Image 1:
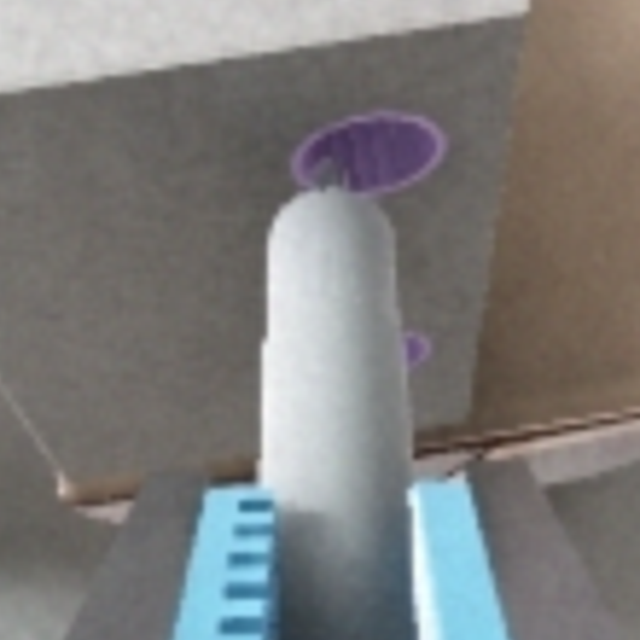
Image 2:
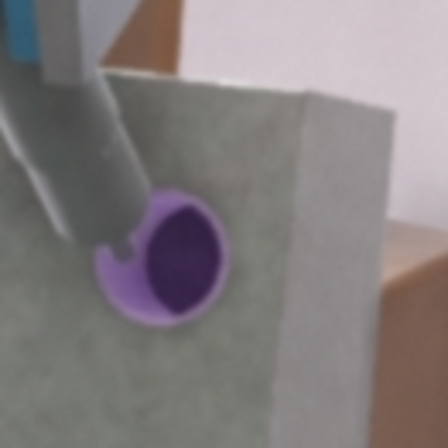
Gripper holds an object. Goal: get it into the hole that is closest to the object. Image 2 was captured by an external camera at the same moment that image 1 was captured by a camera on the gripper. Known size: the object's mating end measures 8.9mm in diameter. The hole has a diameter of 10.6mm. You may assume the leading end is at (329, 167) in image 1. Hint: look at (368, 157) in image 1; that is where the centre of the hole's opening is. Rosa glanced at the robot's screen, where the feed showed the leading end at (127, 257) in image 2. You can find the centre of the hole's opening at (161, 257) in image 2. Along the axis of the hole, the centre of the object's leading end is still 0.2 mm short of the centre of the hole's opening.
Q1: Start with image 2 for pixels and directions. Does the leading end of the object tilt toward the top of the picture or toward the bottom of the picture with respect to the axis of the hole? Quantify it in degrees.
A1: 29 degrees down
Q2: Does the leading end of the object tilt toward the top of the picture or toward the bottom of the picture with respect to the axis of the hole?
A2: down
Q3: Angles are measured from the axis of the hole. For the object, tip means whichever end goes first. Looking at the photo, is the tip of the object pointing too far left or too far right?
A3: It's pointing too far right.
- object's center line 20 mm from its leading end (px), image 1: (334, 333)
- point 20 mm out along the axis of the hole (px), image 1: (409, 401)
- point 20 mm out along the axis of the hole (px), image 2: (110, 250)
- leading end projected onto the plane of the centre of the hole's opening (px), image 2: (127, 257)
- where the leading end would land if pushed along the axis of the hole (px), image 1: (329, 165)
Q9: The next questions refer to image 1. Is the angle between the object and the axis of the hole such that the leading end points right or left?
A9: right
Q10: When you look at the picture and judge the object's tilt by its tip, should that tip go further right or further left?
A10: The tip should go further left.
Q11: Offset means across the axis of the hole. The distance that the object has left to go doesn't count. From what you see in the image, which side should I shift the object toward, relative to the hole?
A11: The right
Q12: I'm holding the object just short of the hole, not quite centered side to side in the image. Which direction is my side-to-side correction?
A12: Rightward.
